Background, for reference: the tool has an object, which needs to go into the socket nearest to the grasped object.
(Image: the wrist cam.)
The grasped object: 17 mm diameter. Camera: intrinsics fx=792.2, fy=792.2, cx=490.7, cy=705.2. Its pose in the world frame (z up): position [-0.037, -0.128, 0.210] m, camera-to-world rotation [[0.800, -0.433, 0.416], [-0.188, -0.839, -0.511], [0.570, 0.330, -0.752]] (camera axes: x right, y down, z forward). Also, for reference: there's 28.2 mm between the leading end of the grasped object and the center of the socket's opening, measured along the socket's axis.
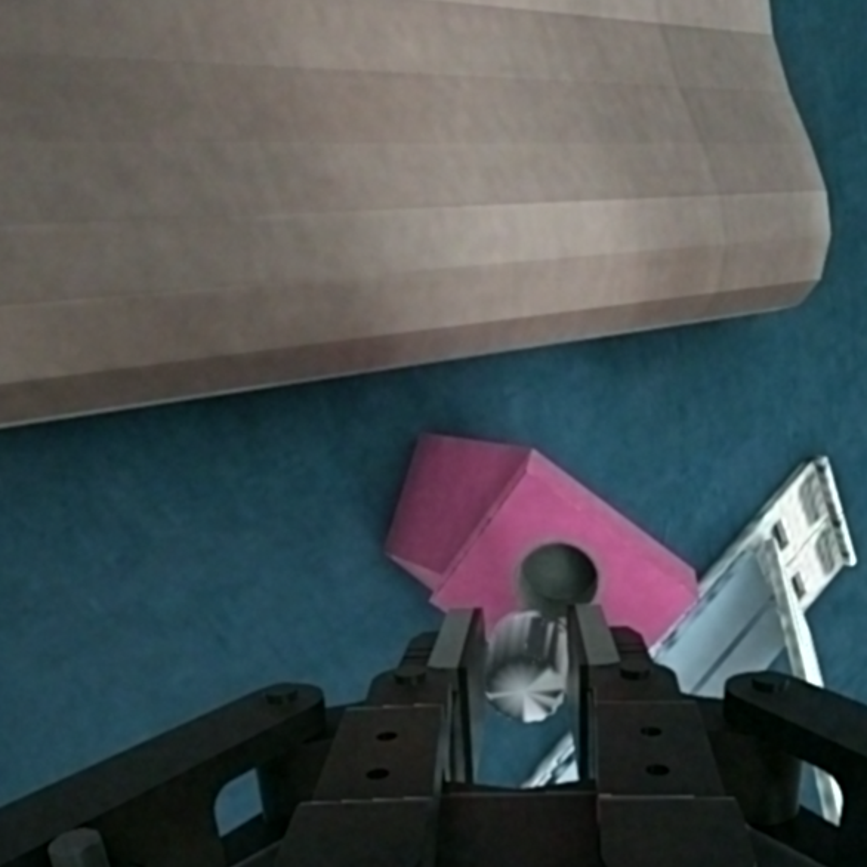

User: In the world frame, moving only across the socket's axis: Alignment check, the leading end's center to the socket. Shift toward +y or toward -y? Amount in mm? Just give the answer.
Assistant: +y, 1.5 mm
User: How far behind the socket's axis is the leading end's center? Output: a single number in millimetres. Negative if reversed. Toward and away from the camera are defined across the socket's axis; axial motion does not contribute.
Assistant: 2.6
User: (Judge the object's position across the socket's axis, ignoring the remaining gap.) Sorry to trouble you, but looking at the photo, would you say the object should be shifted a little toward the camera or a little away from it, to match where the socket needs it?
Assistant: toward
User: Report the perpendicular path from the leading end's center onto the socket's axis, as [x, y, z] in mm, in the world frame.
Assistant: [2.9, 1.5, 2.8]
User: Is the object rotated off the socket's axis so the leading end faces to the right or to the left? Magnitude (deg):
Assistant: left, 1.0°
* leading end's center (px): [530, 644]
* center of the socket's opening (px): [557, 581]
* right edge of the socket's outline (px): [597, 588]
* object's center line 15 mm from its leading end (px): [524, 683]
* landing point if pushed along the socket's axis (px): [541, 589]
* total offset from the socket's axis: 4.3 mm
